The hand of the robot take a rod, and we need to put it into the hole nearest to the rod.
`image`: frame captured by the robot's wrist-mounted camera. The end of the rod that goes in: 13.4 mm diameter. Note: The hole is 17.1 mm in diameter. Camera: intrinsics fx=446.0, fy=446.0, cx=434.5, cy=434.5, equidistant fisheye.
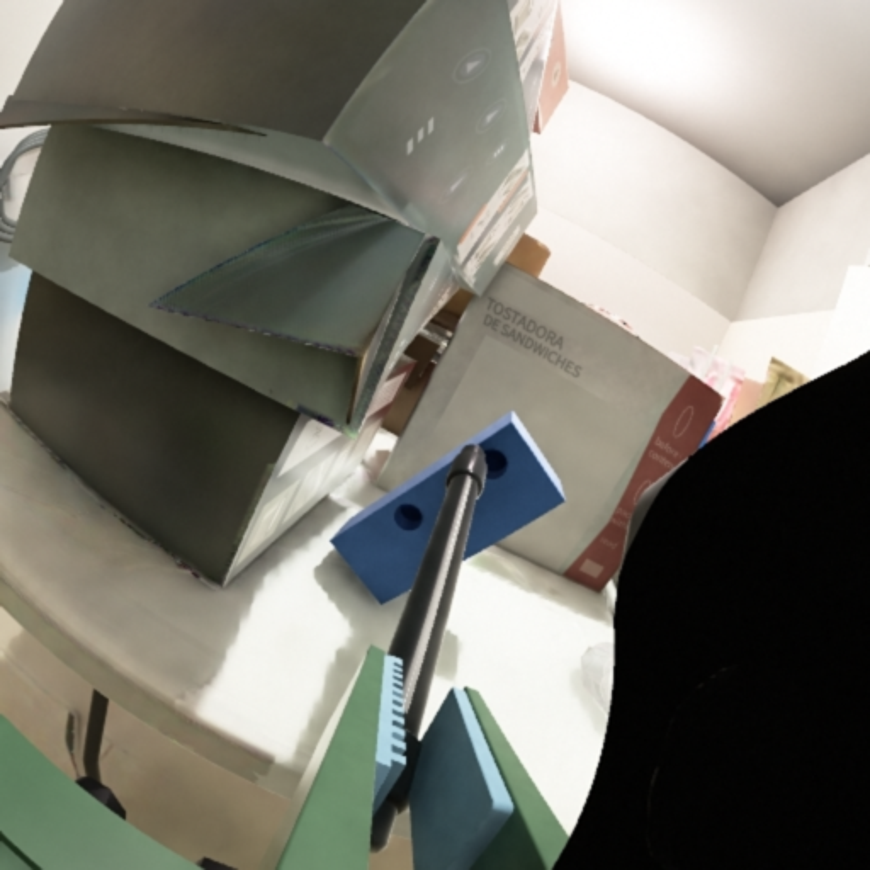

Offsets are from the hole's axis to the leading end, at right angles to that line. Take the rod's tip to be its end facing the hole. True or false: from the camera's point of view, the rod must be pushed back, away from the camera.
True

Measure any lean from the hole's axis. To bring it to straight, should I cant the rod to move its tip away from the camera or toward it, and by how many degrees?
Tip away from the camera, 7°

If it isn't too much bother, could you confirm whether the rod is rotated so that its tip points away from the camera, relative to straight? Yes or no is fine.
No
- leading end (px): [472, 454]
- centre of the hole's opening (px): [491, 464]
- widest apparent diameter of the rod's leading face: 25 px
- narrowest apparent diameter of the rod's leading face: 23 px
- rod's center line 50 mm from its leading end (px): [460, 497]
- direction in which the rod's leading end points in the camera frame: [0.18, -0.34, 0.92]
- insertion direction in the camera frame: [0.18, -0.21, 0.96]
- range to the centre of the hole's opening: 24.4 cm
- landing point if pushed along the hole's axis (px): [473, 454]
